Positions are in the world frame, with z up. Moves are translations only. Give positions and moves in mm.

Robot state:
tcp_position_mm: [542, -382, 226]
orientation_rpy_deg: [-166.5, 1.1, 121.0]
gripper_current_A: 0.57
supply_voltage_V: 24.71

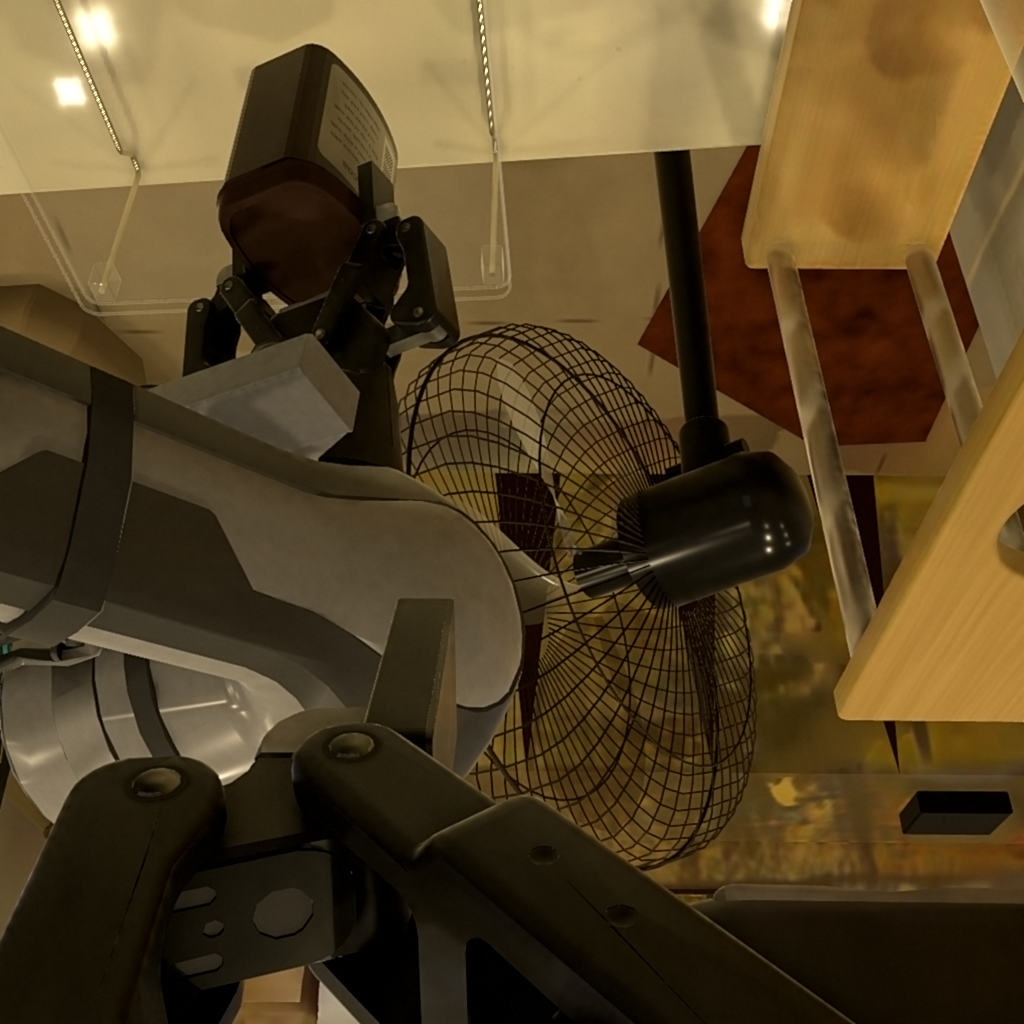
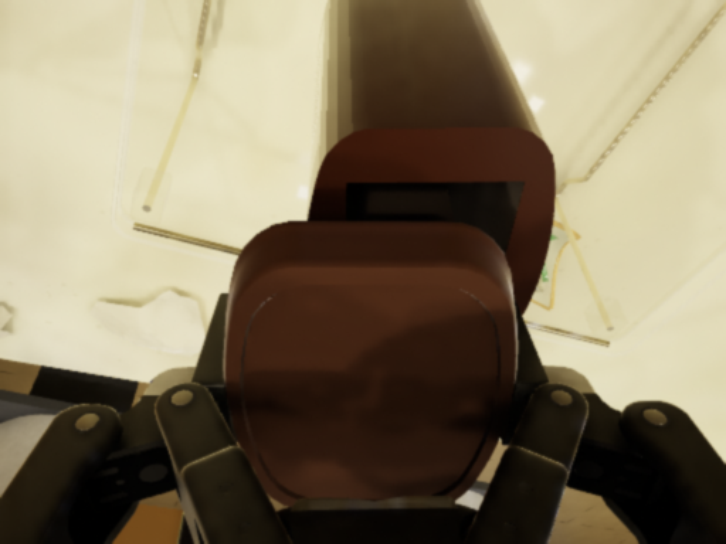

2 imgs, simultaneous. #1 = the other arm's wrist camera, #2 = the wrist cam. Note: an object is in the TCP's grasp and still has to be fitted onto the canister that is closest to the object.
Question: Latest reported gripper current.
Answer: 0.57 A
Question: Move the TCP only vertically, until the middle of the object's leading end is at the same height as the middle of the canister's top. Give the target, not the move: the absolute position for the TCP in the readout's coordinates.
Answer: [542, -382, 202]
